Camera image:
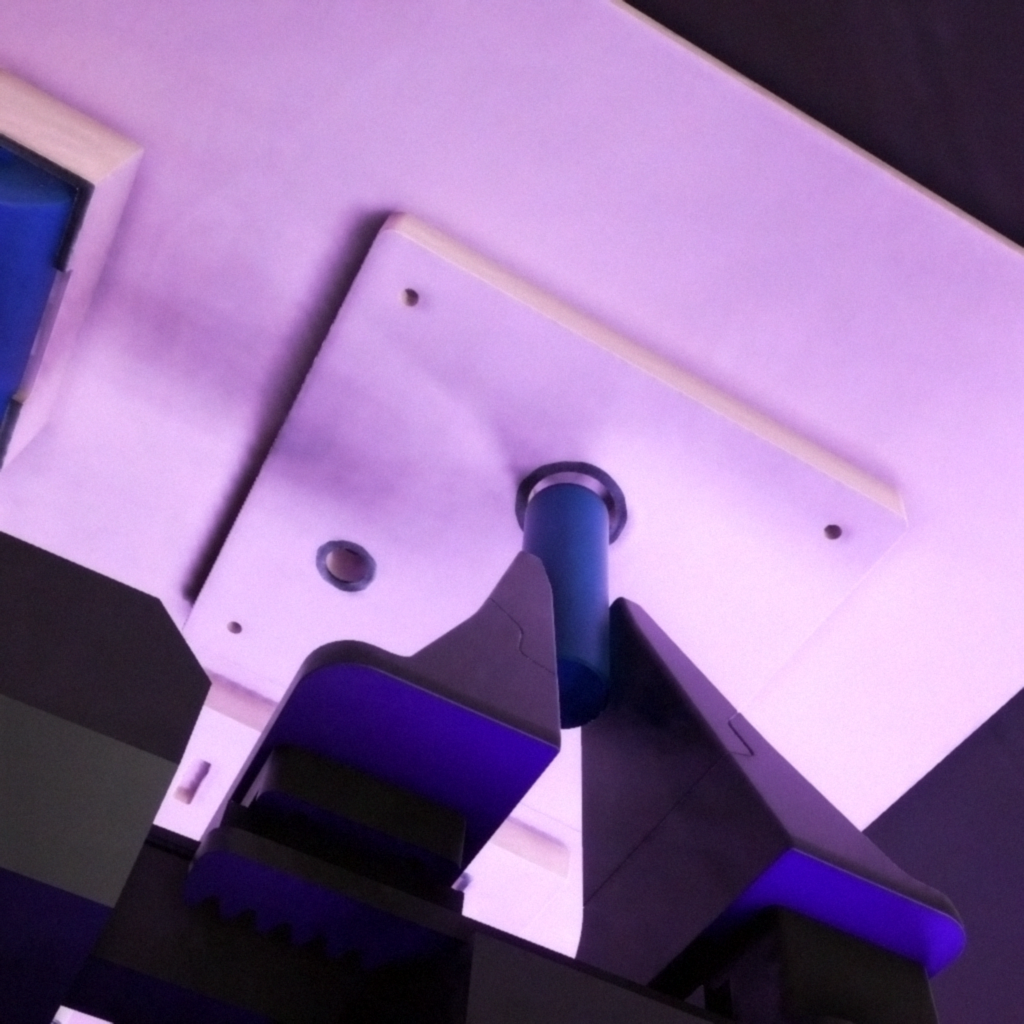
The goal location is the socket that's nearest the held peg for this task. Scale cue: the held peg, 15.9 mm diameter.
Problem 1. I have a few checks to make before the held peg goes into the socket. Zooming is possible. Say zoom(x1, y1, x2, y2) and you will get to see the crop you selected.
zoom(430, 400, 750, 720)
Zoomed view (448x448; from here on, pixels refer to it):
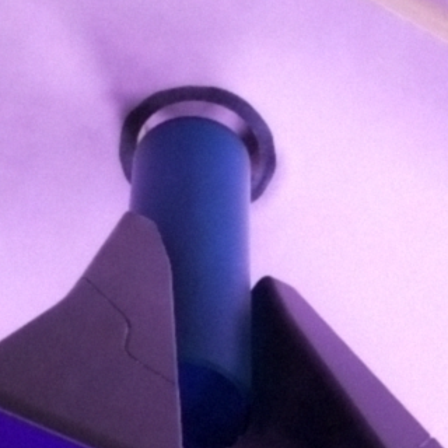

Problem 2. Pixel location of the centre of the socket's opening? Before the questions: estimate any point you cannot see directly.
[197, 153]

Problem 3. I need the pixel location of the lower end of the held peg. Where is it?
[191, 163]

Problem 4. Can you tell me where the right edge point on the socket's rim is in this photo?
[259, 165]

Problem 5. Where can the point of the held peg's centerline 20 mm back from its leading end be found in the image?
[187, 252]

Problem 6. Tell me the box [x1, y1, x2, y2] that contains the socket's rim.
[136, 100, 259, 205]

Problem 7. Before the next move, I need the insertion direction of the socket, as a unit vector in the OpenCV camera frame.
[0.14, -0.54, 0.83]

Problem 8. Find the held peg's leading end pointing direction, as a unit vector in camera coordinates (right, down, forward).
[0.06, -0.56, 0.83]

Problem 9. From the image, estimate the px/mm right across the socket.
7.3

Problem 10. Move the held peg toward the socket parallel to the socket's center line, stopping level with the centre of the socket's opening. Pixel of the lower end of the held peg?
[193, 150]

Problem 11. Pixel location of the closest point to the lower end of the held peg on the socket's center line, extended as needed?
[195, 166]

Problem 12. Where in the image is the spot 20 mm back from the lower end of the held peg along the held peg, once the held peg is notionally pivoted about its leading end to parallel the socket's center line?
[175, 249]

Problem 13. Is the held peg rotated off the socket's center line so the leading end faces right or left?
left

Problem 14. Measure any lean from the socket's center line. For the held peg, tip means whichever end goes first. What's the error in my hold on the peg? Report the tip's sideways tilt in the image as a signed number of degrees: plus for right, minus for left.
-5°

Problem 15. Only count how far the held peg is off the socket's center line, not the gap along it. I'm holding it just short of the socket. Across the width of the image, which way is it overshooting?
To the left.

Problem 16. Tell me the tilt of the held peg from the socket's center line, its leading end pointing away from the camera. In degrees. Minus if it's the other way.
0

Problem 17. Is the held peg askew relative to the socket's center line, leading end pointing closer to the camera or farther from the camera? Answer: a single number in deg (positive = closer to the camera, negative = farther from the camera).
0
